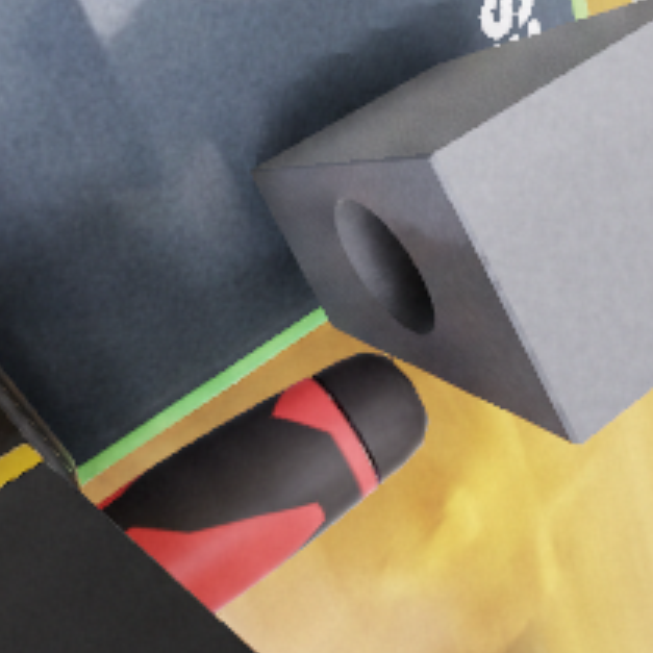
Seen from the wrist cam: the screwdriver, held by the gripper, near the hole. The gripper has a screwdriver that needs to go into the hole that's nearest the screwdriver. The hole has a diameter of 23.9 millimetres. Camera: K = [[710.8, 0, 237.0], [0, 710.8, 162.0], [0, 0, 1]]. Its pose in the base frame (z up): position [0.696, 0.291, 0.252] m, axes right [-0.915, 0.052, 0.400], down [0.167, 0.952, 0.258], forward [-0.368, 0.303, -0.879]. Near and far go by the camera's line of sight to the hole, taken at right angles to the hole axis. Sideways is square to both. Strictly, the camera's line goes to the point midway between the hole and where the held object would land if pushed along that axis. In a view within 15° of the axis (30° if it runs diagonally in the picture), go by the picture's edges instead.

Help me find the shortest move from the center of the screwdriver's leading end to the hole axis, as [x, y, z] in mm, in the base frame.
[5.4, -15.2, -7.0]
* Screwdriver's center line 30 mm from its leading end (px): (240, 497)
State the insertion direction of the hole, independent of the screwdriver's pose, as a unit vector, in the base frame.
[-0.94, -0.33, 0.00]
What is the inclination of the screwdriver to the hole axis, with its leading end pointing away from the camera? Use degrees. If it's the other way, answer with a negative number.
-1
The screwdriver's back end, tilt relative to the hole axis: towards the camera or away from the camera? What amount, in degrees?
Away, 1°
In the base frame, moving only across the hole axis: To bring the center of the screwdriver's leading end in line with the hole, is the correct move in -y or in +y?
-y
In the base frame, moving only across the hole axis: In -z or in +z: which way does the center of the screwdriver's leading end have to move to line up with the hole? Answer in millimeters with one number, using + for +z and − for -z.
-7
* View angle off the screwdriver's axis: 74°
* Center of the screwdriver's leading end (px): (409, 384)
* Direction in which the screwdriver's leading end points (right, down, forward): [0.86, -0.46, 0.23]
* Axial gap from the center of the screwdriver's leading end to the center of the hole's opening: 5 mm
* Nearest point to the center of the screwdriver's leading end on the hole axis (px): (353, 284)
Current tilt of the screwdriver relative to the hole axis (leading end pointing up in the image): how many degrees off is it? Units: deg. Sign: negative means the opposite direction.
-1
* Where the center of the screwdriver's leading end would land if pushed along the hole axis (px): (436, 366)
